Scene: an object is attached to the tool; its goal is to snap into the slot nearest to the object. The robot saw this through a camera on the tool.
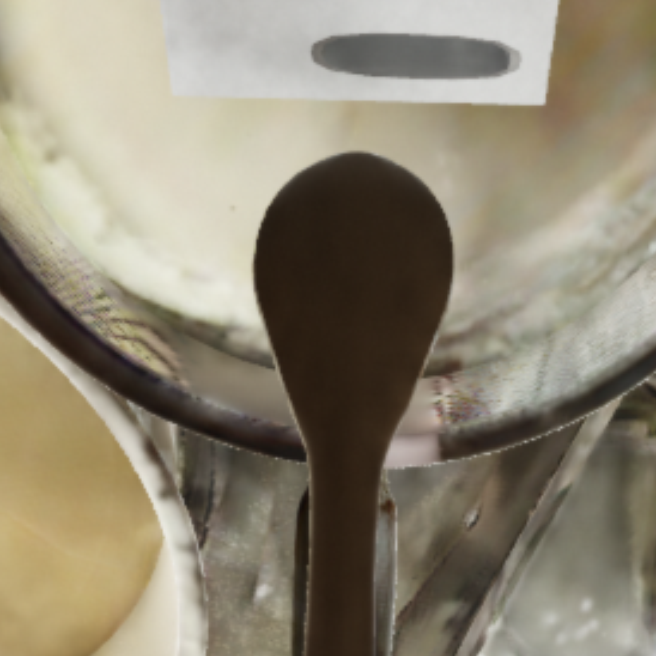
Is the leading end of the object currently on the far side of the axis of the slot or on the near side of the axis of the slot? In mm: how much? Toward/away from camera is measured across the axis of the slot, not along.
Far side, 6.9 mm
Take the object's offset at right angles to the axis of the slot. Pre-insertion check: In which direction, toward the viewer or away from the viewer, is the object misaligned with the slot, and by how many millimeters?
Away from the viewer, 6.9 mm
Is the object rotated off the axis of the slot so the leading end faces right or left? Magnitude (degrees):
Left, 0.8°
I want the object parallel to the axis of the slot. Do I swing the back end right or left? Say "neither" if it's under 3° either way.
neither
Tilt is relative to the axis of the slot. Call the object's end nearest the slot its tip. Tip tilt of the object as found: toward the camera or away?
As found, the tip is tilted 5.2° toward the camera.
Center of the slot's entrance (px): (416, 56)
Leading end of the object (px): (358, 158)
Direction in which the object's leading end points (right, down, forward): [0.01, -0.84, 0.54]
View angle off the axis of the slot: 30.7°
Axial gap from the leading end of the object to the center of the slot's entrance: 26.3 mm
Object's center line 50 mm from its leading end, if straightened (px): (349, 328)
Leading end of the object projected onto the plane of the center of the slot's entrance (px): (361, 85)
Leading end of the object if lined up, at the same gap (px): (416, 129)
